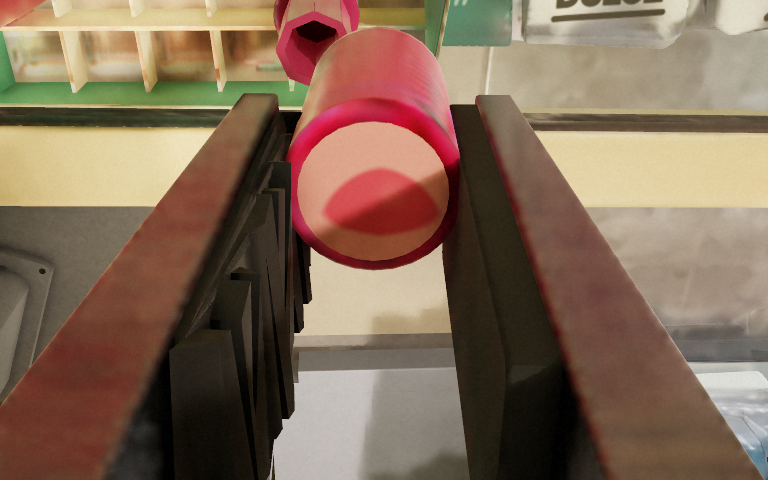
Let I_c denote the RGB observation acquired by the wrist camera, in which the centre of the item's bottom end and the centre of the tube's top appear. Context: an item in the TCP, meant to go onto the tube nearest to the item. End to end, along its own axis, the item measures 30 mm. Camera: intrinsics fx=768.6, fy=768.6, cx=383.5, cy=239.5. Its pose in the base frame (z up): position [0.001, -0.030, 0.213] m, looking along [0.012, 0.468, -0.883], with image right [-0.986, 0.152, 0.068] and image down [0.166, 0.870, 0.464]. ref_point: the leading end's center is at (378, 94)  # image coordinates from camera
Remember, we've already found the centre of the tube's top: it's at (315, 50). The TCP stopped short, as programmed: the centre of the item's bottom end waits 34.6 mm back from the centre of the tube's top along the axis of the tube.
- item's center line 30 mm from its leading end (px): (373, 193)
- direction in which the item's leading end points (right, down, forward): [0.01, -0.47, 0.88]
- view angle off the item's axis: 17°
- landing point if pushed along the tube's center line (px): (365, 32)

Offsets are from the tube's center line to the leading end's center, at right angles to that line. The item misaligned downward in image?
No

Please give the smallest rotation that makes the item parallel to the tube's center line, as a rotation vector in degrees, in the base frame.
[0, -4, 0]

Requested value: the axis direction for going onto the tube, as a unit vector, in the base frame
[0.00, 0.00, -1.00]

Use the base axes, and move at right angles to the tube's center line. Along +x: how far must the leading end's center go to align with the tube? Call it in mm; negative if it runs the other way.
8.7

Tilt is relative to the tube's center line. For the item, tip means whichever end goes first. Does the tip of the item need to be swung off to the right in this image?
No.

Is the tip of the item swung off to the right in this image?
Yes.

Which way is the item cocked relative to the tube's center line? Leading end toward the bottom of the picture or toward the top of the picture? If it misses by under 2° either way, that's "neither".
neither
